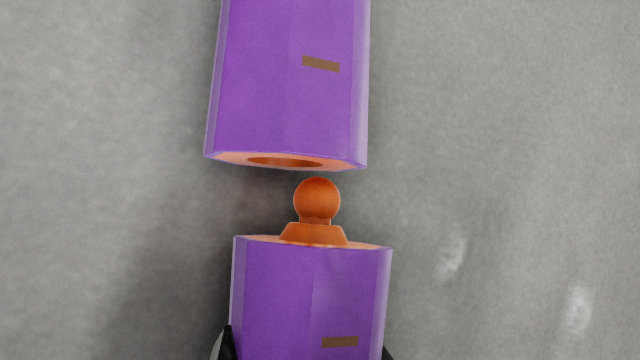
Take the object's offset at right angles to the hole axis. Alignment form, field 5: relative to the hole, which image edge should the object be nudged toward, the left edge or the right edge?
Left edge

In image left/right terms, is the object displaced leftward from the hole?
No

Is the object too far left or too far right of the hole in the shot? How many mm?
Right, 7.9 mm

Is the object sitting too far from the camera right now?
Yes

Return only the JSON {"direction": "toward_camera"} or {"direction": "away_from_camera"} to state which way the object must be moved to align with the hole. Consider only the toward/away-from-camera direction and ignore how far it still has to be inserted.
{"direction": "toward_camera"}

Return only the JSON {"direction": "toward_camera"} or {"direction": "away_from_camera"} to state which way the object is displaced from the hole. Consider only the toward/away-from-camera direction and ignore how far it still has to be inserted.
{"direction": "away_from_camera"}
